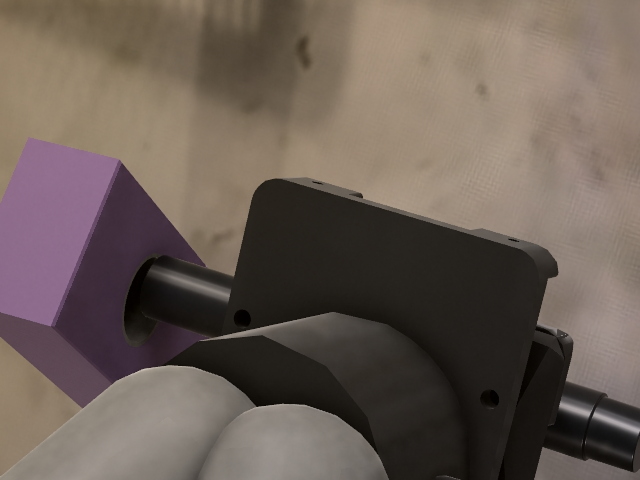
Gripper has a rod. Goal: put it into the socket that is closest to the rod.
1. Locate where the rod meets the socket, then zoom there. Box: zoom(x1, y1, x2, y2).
zoom(80, 160, 300, 380)
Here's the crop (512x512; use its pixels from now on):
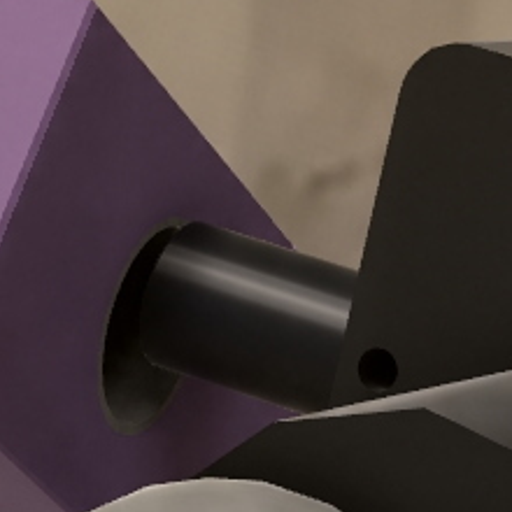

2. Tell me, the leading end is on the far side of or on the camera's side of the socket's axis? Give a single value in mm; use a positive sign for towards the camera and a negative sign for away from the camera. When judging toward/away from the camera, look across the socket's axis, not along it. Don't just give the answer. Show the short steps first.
Leading end at [178, 293], socket at [153, 326]
Gap along the axis ≈ 0.8 mm
Pushed straight in, it lands at [171, 291]
Its miss has a component of 8.8 px away from the camera
Scale that way ≈ 3.71 px/mm
Offset = 8.8 / 3.71 = 2.4 mm
Final answer: -2.4

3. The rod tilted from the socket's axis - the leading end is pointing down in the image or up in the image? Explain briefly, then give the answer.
Leading end at [178, 293]
10 mm back along its center line: [253, 317]
If it were straight, that would be at [255, 314]
The difference has a component of 4.1 px down in the image
At about 8.82 px/mm, that's 4.1 / 8.82 = 0.5 mm
Its back end leans asin(0.5 / 10) = 3° that way, so its leading end points up in the image
Final answer: Up
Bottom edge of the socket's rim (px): [126, 425]
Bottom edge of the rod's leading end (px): [155, 366]
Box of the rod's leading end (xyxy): [138, 220, 216, 365]
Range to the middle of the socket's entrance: 55.8 cm
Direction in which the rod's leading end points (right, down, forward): [-0.89, -0.27, 0.37]
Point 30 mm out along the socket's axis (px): [389, 389]
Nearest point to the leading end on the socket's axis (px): [159, 328]
